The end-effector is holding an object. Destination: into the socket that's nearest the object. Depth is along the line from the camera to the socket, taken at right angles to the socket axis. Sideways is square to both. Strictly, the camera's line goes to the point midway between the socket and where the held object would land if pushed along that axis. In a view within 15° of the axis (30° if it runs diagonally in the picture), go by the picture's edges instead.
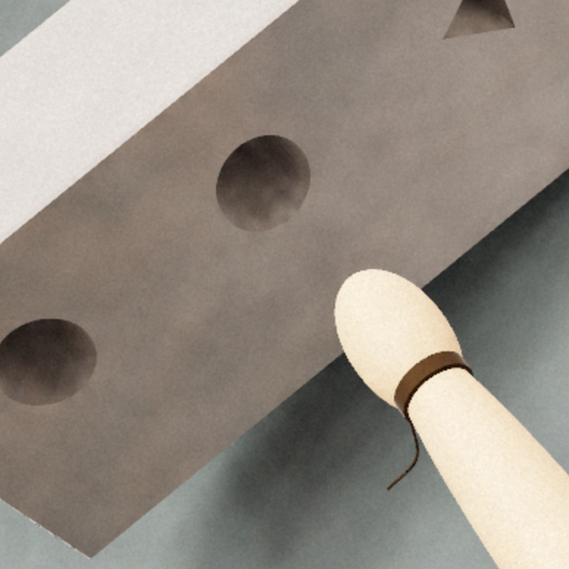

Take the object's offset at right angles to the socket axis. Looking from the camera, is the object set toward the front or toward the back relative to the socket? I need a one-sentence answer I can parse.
It is set toward the front.
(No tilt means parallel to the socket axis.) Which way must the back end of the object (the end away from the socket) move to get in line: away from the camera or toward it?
Toward it
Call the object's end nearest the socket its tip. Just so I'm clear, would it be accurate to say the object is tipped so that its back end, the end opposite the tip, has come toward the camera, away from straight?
No
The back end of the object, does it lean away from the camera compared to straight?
Yes
